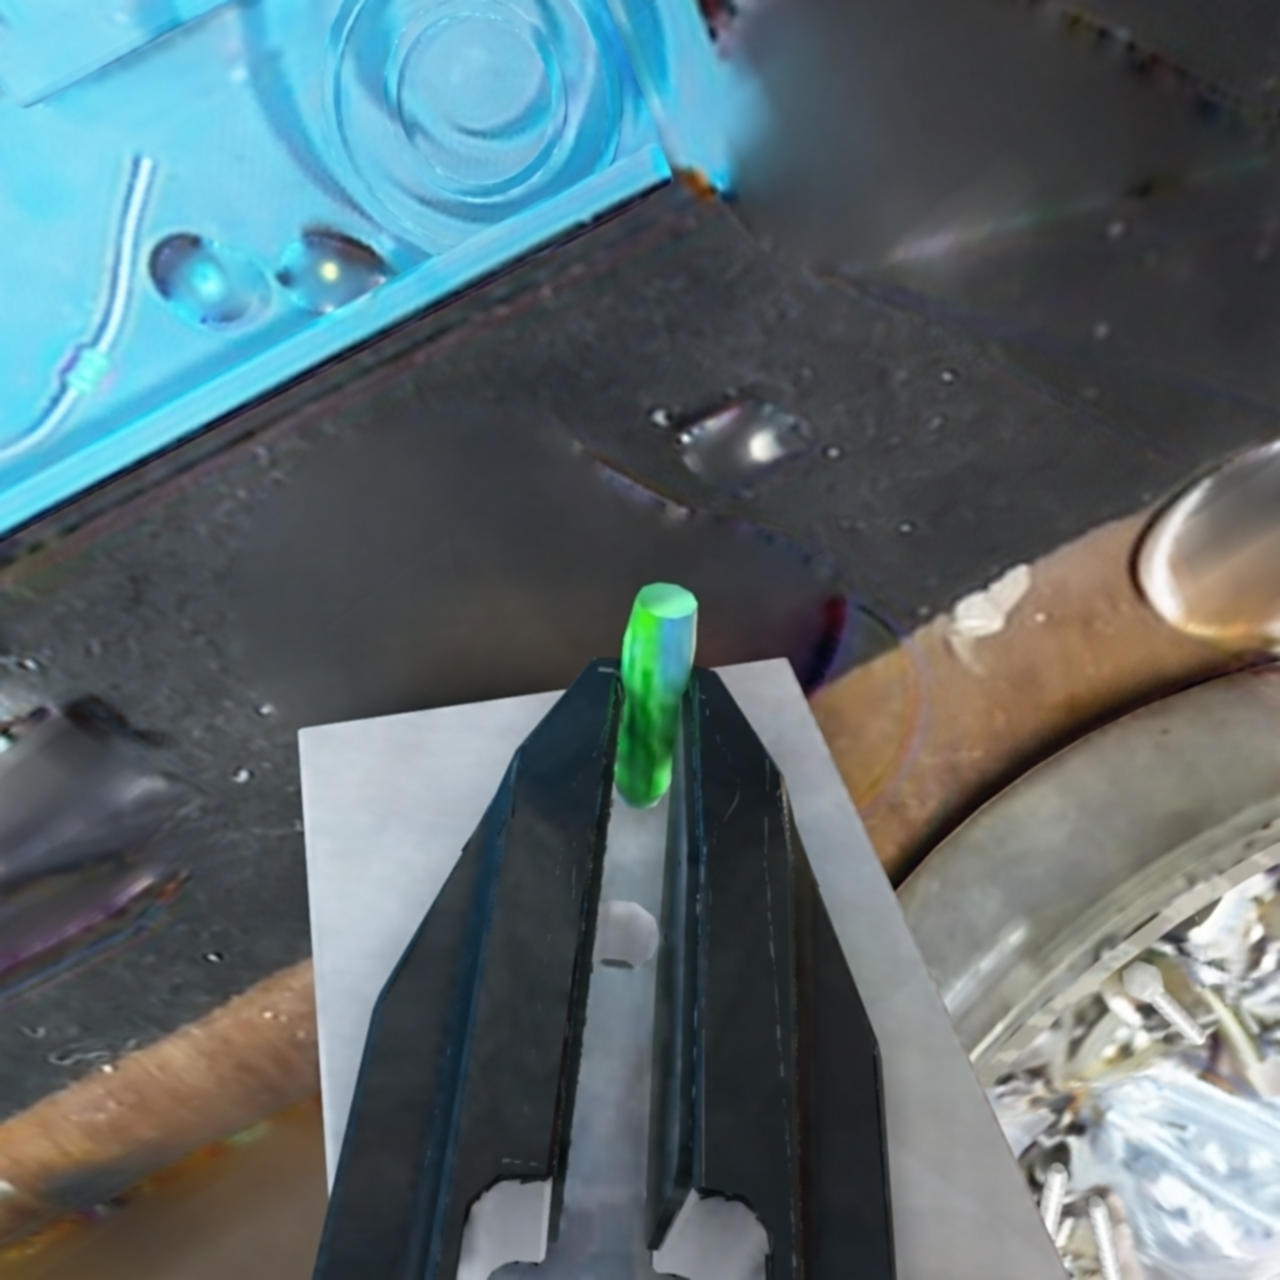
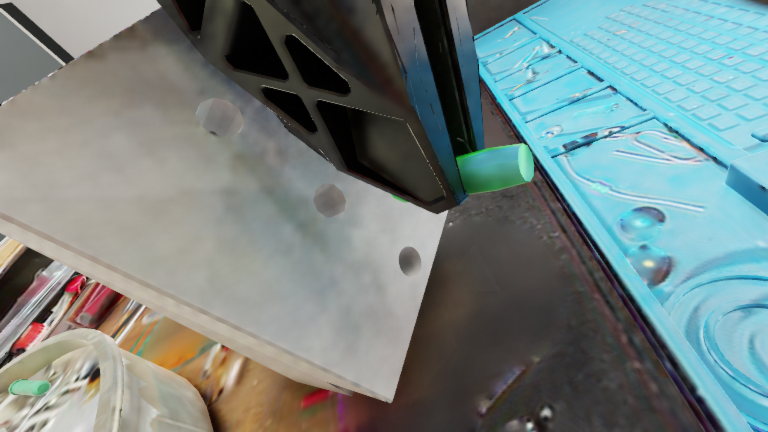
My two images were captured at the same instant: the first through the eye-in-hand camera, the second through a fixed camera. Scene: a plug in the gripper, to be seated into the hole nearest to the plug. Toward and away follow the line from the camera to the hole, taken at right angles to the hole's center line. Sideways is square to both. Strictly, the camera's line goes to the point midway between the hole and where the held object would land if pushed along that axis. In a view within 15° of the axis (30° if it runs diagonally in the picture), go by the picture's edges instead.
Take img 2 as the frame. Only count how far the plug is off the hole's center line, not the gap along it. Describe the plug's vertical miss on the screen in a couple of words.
Too far down

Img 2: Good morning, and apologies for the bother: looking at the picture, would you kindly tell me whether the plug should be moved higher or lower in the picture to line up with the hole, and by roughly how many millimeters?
Higher, by 5 mm

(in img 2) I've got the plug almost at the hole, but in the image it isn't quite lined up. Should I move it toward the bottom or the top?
top

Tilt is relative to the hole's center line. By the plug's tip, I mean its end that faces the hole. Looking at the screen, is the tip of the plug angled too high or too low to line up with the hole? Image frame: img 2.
Too high

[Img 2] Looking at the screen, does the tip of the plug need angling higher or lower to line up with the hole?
Lower

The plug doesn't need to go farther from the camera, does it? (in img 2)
No, it doesn't.

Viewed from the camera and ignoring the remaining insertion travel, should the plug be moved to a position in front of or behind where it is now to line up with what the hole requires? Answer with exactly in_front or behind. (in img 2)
in_front

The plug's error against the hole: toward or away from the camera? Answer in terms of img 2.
Away
